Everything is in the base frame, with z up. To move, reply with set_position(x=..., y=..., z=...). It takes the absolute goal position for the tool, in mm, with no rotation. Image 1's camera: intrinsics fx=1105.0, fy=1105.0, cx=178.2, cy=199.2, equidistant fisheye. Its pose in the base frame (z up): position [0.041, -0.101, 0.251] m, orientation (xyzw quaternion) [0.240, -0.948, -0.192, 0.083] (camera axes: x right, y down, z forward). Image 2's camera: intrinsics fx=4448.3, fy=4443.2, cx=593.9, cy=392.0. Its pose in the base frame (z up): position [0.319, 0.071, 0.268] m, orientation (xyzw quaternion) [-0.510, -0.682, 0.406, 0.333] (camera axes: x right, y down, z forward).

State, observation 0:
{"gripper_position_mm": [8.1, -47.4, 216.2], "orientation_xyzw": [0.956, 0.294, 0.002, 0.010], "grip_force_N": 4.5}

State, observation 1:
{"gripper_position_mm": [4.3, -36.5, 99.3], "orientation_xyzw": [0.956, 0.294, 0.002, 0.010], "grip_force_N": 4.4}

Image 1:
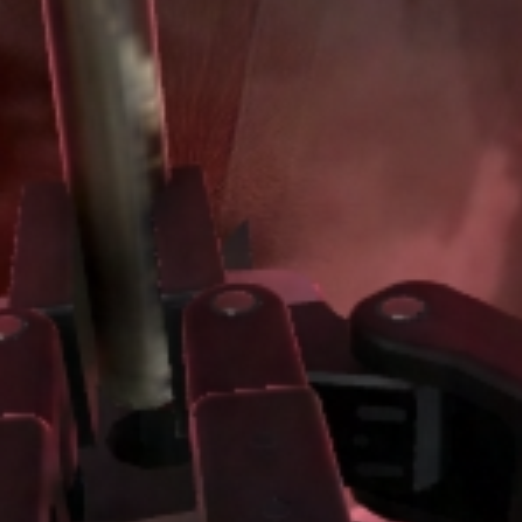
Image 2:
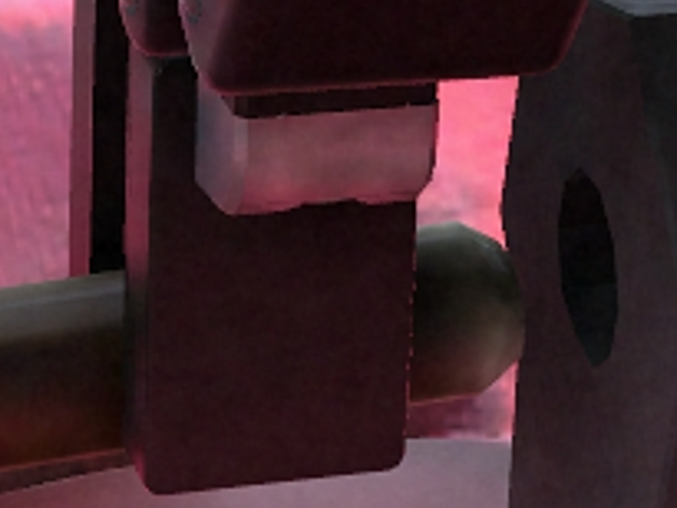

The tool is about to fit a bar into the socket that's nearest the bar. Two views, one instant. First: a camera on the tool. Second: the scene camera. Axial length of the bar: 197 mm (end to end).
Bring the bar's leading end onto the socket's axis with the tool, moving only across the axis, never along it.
set_position(x=2.8, y=-37.5, z=100.8)

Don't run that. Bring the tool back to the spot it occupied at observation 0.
set_position(x=8.1, y=-47.4, z=216.2)

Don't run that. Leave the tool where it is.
set_position(x=4.3, y=-36.5, z=99.3)
